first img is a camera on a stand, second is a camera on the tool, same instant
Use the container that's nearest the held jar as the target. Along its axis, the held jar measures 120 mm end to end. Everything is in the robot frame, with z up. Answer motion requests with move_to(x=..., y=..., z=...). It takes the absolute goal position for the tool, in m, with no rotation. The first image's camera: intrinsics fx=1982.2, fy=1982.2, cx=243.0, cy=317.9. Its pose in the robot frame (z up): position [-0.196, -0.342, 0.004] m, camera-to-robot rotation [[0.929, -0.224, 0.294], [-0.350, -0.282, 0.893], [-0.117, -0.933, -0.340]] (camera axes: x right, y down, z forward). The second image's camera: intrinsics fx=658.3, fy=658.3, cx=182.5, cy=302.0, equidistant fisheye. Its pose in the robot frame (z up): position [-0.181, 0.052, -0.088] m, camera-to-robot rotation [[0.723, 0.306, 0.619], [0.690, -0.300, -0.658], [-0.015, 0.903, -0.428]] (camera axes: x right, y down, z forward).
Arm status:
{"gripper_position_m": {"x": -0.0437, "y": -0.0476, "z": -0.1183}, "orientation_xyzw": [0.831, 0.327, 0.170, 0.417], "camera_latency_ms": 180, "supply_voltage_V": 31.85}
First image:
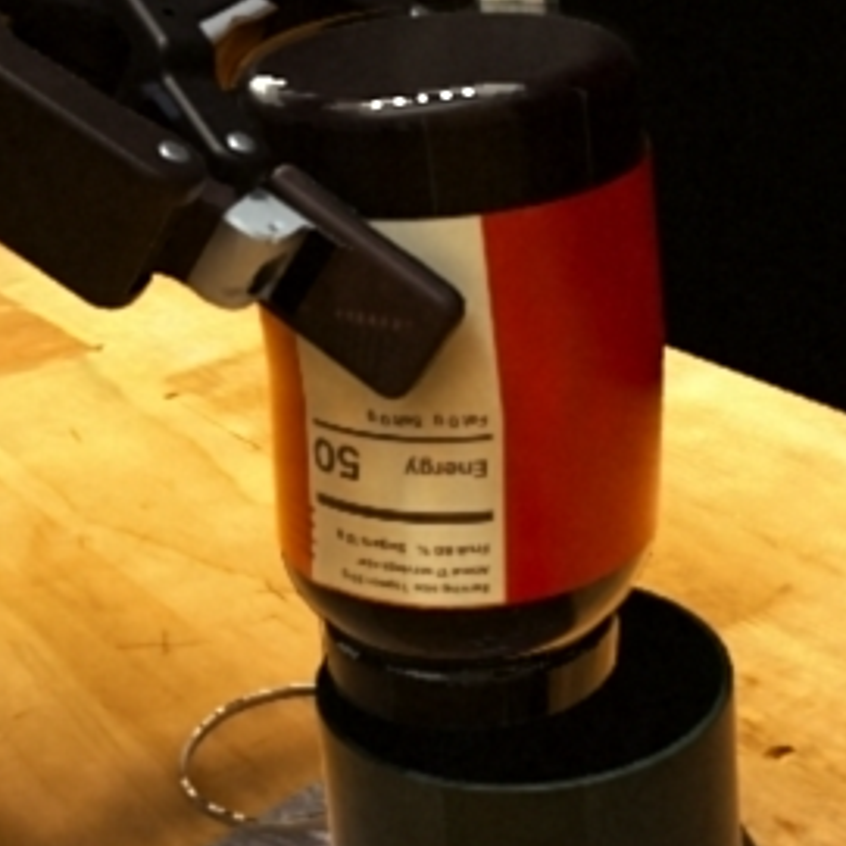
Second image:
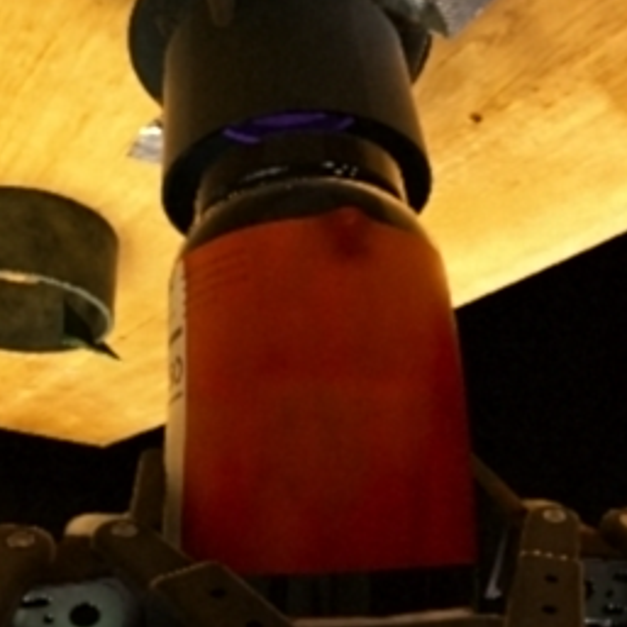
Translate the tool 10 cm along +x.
move_to(x=0.0563, y=-0.0476, z=-0.1183)
